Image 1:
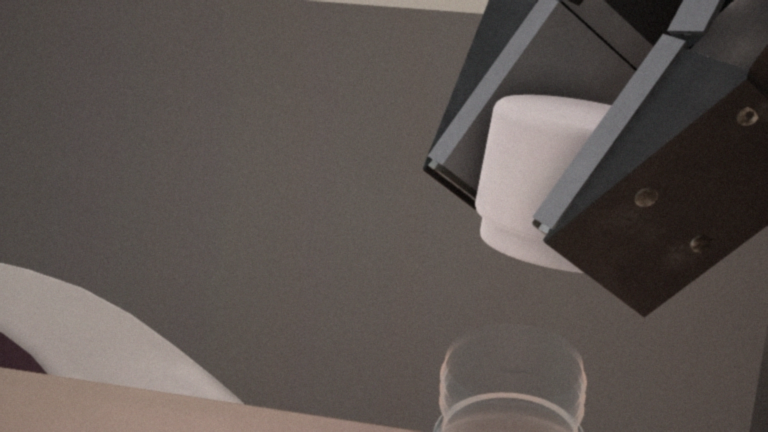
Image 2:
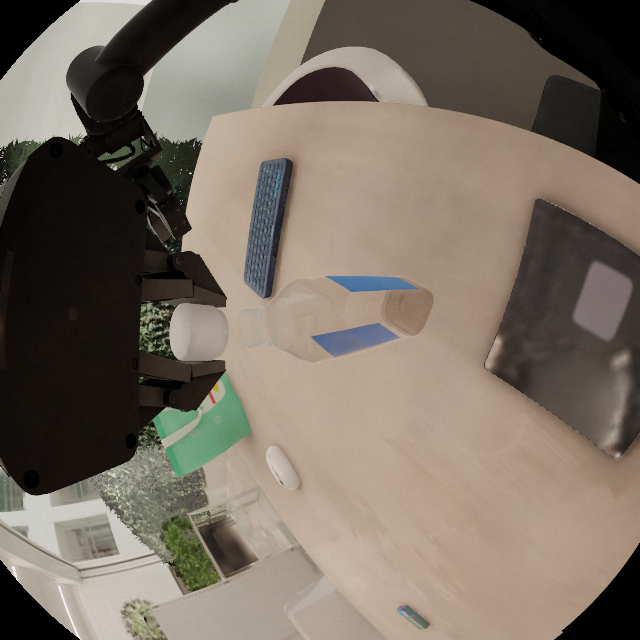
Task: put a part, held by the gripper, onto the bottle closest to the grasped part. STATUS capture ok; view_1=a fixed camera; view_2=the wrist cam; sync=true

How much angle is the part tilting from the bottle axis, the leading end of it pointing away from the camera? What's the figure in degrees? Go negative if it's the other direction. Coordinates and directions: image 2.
14

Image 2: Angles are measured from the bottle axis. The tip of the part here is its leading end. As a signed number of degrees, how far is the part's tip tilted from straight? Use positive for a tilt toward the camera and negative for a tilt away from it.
-14°

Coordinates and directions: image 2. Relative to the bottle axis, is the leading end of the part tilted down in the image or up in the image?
Down

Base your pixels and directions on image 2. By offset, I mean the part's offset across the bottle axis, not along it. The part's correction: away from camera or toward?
Away from the camera.
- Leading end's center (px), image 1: (560, 247)
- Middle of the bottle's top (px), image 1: (513, 371)
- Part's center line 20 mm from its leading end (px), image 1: (581, 138)
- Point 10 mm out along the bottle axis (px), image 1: (516, 326)
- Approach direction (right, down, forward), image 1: [-0.01, 0.87, 0.49]
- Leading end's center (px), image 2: (215, 333)
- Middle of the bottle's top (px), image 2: (246, 328)
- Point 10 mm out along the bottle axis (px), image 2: (232, 330)
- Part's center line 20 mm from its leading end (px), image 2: (186, 331)
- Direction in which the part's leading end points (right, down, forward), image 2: [0.60, 0.07, 0.80]
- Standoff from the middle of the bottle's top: 25 mm
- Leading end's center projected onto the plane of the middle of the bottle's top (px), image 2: (251, 328)
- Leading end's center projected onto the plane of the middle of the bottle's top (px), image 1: (551, 361)
